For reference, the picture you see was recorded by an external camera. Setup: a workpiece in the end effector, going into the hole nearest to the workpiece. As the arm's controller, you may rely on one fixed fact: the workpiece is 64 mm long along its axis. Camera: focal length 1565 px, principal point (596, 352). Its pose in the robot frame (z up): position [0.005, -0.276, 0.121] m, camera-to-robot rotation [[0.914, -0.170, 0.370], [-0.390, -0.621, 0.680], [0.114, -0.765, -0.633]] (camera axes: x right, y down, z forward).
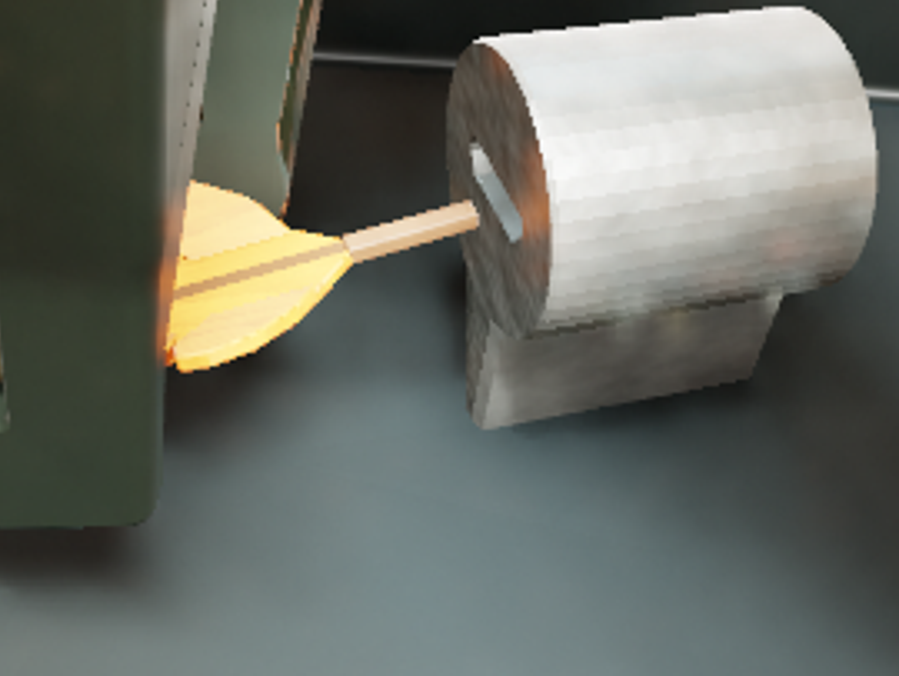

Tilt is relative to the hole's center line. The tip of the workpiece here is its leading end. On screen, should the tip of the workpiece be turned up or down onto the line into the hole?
down
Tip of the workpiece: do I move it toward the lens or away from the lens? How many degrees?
Away from the lens, 5°
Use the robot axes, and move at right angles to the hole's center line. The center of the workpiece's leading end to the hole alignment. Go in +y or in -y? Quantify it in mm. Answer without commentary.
+y, 2.4 mm
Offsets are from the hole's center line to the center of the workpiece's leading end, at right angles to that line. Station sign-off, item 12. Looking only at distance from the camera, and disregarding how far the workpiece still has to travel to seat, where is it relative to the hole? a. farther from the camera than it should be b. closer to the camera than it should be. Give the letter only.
b
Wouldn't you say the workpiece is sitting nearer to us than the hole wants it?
Yes
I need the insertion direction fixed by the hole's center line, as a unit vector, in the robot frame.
[1.00, 0.00, 0.00]
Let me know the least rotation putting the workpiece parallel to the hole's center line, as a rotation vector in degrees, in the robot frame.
[0, 9, -1]
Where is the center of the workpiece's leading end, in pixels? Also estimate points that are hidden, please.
(474, 213)
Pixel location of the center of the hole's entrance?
(495, 192)
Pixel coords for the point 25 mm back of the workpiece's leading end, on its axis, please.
(219, 286)
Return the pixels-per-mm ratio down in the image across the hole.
10.3
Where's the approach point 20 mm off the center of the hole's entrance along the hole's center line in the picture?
(293, 220)
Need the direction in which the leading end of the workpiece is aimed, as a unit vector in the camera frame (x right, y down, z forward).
[0.91, -0.29, 0.28]
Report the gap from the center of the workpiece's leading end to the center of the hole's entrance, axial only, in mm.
2.9 mm
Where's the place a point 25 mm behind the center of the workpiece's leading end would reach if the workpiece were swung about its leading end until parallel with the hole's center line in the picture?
(213, 251)
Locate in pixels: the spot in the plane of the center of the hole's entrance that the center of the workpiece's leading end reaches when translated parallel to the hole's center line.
(503, 209)
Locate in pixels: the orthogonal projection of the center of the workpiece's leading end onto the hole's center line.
(466, 196)
